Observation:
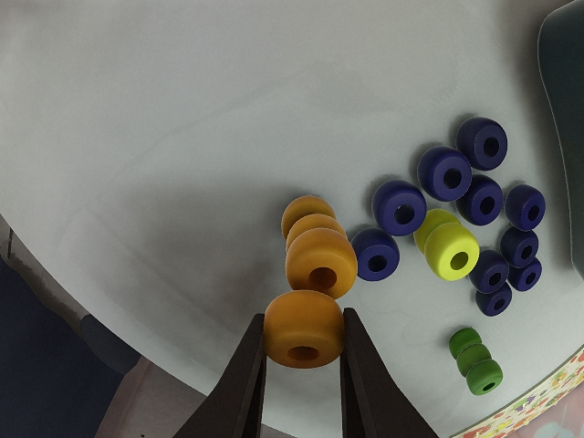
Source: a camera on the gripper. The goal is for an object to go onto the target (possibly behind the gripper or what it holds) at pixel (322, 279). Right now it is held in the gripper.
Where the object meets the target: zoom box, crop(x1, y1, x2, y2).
crop(210, 200, 390, 380)
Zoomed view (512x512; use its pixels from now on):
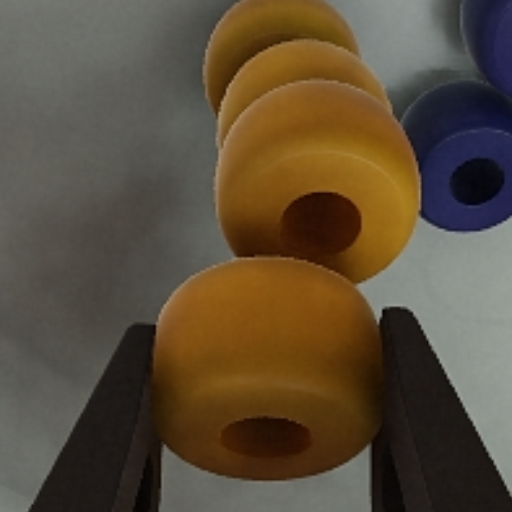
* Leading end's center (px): (267,314)
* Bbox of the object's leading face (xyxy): [167, 248, 368, 368]
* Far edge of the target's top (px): (322,297)
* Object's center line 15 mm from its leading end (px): (266,414)
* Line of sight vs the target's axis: 37°
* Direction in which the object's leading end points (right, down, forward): [0.04, -0.56, 0.83]
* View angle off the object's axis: 53°
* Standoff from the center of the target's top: 8.3 mm
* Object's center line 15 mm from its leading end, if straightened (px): (267,401)
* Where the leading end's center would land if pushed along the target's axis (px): (268,273)
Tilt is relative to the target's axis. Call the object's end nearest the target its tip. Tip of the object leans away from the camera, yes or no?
No
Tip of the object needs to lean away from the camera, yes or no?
Yes
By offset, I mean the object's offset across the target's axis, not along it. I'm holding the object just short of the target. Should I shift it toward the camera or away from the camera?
I should shift it toward the camera.
